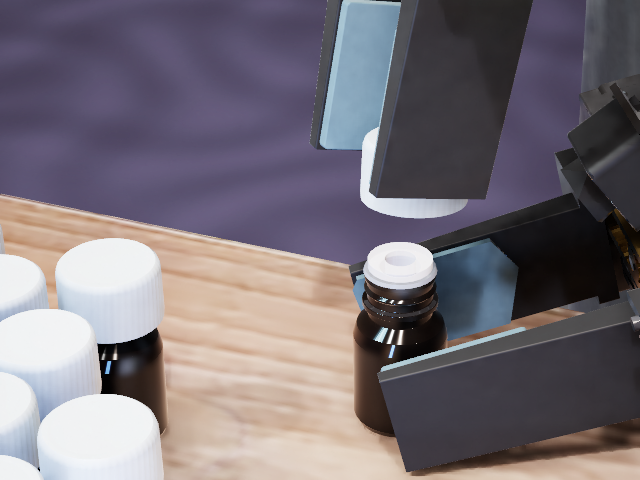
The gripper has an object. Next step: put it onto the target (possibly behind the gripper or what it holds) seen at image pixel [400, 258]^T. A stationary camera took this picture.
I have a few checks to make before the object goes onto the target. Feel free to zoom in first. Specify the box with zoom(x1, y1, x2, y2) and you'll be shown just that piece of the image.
zoom(330, 120, 520, 310)
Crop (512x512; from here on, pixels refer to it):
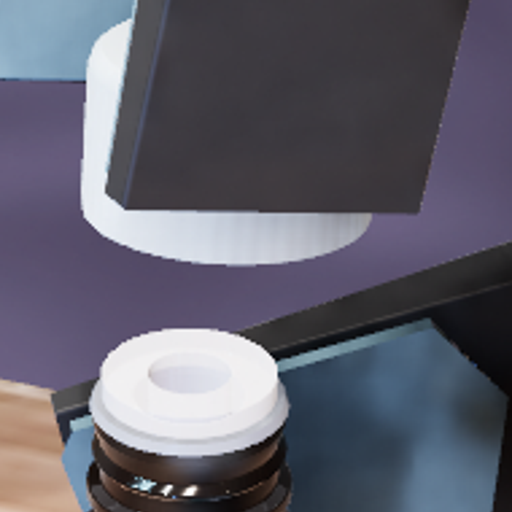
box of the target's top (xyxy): [100, 327, 279, 418]
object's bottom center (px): (226, 210)
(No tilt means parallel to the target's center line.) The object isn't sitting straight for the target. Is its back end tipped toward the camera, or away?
Away
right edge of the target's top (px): (279, 372)
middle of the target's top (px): (189, 372)
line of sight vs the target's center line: 59°
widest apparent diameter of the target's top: 179 px
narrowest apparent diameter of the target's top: 90 px
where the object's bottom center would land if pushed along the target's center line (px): (225, 373)
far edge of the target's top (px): (190, 327)
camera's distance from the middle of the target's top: 45.6 cm
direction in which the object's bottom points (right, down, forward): [-0.02, 0.92, 0.39]
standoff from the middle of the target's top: 17.8 mm
